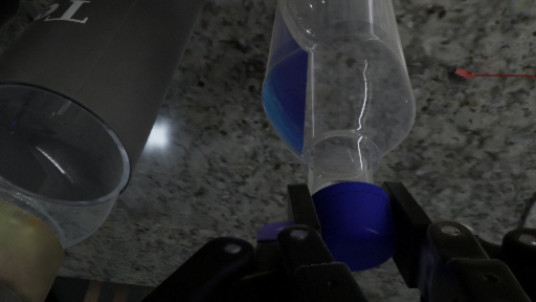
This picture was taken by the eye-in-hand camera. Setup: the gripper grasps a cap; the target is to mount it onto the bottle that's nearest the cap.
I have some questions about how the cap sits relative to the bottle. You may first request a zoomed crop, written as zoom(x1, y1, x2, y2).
zoom(280, 110, 470, 300)
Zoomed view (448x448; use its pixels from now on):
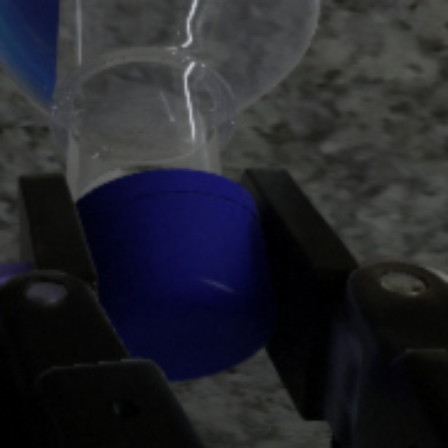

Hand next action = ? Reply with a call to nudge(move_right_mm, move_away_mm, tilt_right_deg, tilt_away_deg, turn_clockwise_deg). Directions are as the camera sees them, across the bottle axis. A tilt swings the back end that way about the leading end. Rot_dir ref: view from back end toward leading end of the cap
nudge(-2.0, 5.3, -6, -7, 0)

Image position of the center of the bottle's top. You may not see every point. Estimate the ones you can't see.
[144, 211]

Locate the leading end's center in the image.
[157, 225]

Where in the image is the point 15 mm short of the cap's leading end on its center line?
[172, 314]

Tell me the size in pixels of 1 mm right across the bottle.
6.3

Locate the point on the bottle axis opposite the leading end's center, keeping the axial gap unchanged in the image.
[145, 247]

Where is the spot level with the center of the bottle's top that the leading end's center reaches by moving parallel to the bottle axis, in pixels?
[156, 189]
